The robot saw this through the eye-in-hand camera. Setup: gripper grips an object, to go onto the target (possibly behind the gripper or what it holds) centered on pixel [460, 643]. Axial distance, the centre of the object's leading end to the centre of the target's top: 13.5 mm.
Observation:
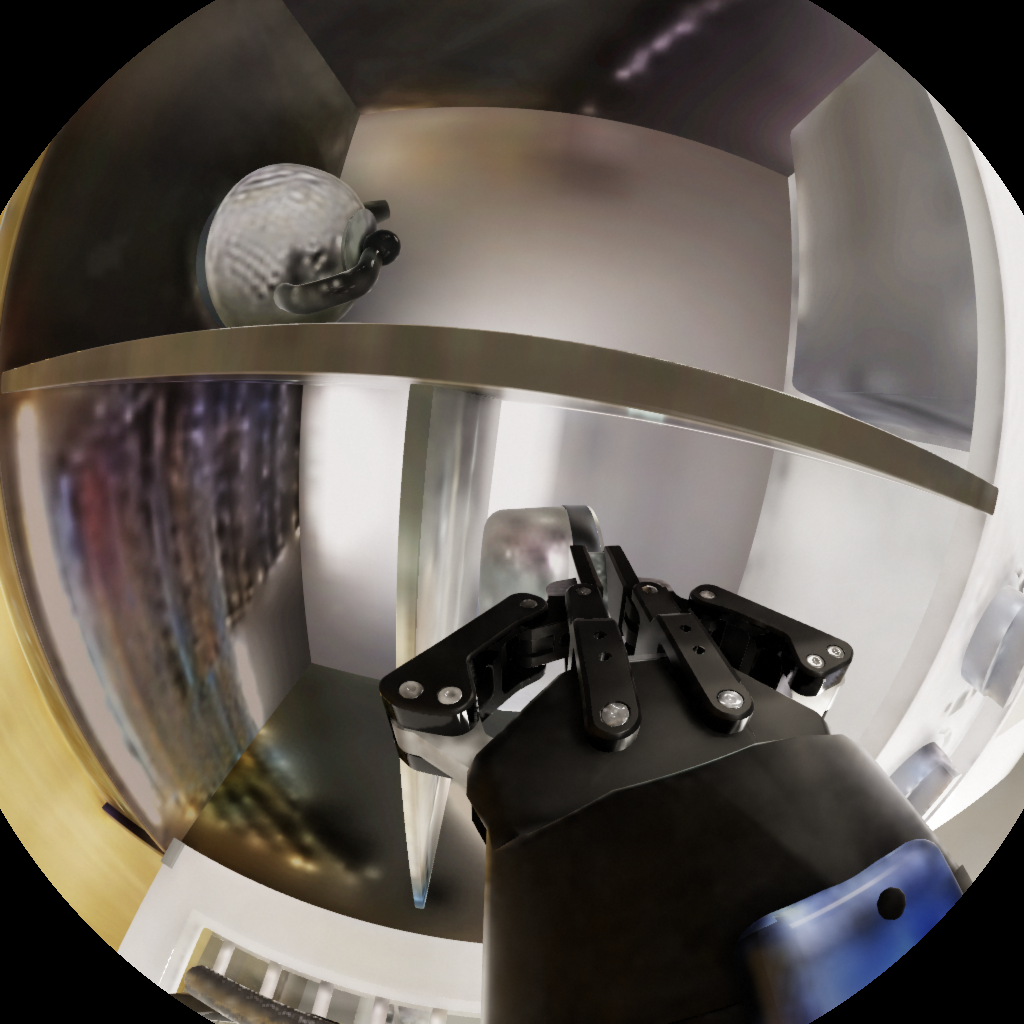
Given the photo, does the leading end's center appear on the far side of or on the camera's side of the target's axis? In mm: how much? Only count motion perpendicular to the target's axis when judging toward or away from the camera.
Can't tell exactly from this view: somewhere between 27.0 mm to the camera's side and 1.0 mm to the camera's side. I'd look again from closer, or from another side.
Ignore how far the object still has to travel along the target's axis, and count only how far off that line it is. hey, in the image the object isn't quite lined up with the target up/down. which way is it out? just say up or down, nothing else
up
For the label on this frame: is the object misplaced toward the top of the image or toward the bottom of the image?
Top
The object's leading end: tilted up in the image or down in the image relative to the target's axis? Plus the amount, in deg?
down, 8°
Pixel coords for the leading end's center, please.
[486, 609]
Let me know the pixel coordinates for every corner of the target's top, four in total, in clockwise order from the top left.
[433, 382], [502, 399], [468, 696], [423, 910]
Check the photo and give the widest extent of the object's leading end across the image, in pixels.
181 px
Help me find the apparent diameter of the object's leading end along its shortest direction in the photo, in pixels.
14 px
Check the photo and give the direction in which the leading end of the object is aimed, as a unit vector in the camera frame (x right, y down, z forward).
[-1.00, 0.00, 0.01]
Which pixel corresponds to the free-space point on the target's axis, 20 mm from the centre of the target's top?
[492, 648]
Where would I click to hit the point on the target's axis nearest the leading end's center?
[481, 646]
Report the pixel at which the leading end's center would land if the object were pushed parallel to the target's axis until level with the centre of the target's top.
[463, 606]
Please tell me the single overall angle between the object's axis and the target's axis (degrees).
8°
